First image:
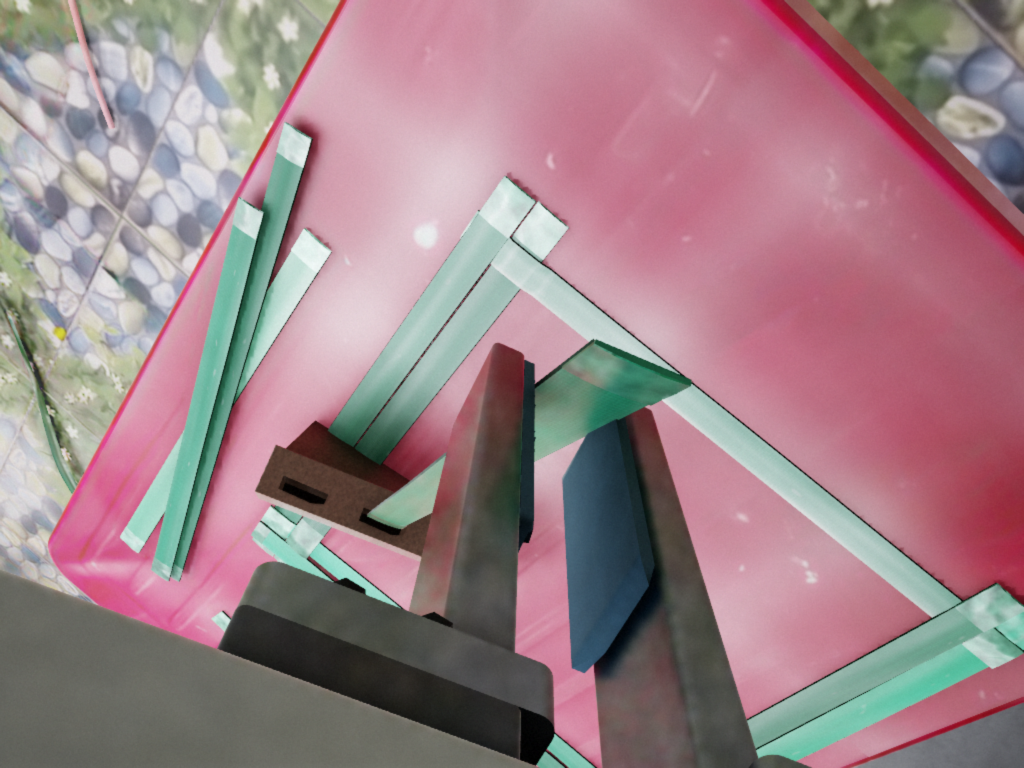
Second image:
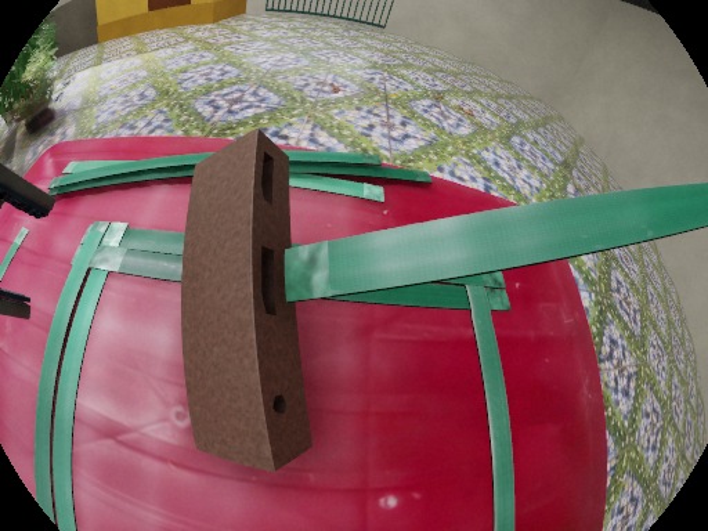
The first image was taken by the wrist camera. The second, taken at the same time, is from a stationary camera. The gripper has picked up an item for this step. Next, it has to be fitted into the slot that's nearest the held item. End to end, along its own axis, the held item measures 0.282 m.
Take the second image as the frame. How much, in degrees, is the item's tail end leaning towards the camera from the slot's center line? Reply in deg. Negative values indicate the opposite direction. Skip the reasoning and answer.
-1

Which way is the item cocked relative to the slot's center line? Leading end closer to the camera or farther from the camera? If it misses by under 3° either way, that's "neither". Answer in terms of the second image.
neither

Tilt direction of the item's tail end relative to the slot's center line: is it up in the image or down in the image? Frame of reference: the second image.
Down

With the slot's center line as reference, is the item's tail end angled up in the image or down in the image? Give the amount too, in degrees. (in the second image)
3° down

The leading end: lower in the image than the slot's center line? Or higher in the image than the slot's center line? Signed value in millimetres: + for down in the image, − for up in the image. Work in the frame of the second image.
-0.2

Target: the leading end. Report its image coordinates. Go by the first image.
(383, 522)

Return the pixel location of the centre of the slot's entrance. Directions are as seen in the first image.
(383, 523)

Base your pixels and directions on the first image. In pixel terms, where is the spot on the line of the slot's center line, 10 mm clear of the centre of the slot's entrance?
(384, 522)

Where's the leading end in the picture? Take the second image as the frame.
(285, 275)

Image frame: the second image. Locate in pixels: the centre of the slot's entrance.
(268, 280)

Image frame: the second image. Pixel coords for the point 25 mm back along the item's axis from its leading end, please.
(369, 260)

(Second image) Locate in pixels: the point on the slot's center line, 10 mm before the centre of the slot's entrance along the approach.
(295, 273)

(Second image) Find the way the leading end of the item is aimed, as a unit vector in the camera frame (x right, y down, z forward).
[-0.94, 0.16, 0.30]

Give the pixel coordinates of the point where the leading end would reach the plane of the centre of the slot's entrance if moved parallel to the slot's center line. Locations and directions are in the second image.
(268, 279)

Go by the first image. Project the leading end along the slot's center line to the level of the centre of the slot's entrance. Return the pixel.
(382, 523)
